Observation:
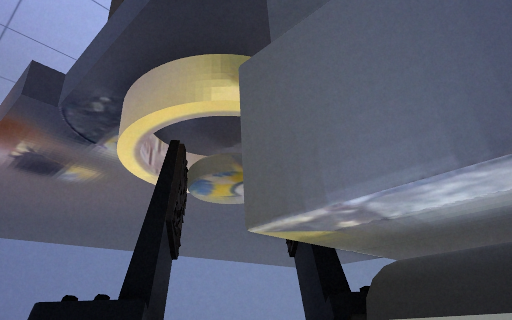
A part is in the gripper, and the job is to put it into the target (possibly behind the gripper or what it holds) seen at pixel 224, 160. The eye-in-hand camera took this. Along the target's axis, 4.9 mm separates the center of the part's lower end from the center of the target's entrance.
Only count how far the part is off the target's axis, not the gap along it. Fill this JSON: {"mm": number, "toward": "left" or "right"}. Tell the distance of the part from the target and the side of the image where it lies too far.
{"mm": 3.8, "toward": "right"}

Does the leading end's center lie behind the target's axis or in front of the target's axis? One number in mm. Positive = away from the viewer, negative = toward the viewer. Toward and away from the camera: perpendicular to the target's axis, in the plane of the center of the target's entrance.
1.2

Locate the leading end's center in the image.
[232, 170]

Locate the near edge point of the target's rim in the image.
[222, 115]

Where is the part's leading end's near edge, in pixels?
[232, 150]

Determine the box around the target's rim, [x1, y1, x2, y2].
[140, 116, 305, 189]

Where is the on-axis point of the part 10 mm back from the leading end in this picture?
[232, 189]

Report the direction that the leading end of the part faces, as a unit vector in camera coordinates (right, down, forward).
[-0.04, -0.90, 0.43]

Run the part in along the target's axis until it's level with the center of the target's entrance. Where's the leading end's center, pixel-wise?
[232, 161]

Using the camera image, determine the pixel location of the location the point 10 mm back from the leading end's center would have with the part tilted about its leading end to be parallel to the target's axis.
[233, 188]
